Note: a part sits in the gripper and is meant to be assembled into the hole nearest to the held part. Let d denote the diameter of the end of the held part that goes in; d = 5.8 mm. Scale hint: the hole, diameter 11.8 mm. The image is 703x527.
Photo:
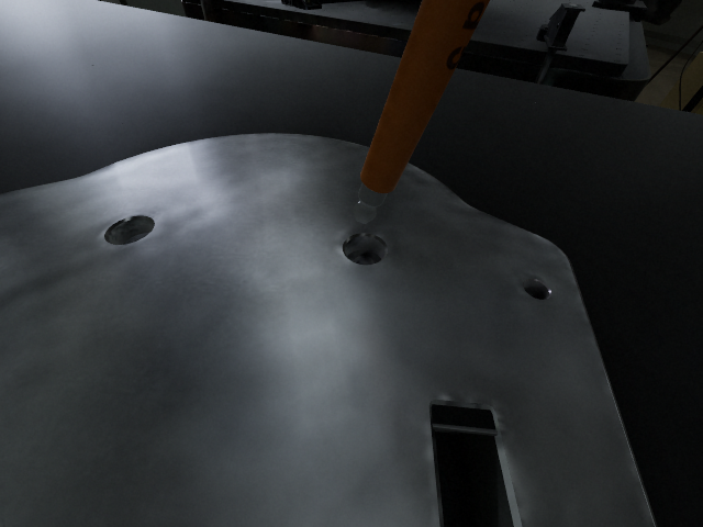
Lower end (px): (362, 217)
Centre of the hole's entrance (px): (365, 248)
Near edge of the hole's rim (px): (364, 263)
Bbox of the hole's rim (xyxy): [344, 234, 385, 263]
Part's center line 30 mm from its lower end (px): (418, 87)
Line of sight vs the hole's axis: 45°
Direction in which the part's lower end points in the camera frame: [-0.26, 0.54, 0.81]
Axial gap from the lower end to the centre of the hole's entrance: 15.7 mm
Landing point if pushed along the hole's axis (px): (359, 262)
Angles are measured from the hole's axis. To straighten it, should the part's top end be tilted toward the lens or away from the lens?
Away from the lens, 7 degrees.
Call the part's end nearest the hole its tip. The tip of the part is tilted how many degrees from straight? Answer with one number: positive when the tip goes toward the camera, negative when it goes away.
-7°
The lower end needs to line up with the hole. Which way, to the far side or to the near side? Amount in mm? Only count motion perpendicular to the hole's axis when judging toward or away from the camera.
Far side, 5.6 mm
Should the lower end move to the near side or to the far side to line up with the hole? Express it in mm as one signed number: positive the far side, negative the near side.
5.6
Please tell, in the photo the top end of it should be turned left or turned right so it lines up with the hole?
left
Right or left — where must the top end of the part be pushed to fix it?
It must be pushed to the left.
